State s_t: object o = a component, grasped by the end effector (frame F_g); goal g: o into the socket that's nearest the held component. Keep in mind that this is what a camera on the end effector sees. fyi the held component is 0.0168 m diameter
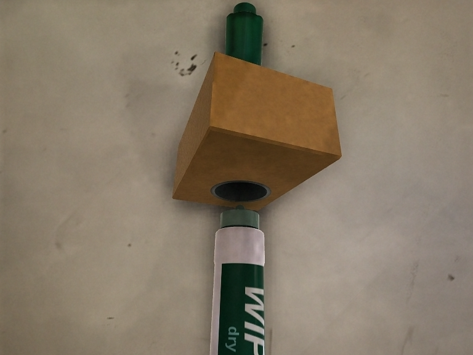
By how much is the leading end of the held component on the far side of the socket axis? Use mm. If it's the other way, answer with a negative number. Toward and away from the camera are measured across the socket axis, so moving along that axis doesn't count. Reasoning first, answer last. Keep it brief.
Leading end at (239, 204), socket at (240, 192)
Gap along the axis ≈ 1.3 mm
Pushed straight in, it lands at (240, 201)
Its miss has a component of 9.1 px to the far side
Scale that way ≈ 0.98 px/mm
Offset = 9.1 / 0.98 = 9.3 mm
So: +9.3
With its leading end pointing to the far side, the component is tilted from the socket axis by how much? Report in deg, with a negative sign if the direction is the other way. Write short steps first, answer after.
If it were straight, the component would be seen about 72° from end-on
It's seen about 71° from end-on
Its back end leans 72 - 71 = 1° to the near side, so its leading end points to the far side
So: +1
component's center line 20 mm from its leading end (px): (238, 262)
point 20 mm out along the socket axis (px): (239, 254)
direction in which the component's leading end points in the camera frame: [0.02, -0.91, 0.42]
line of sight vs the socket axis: 69°
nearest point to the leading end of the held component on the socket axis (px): (240, 195)
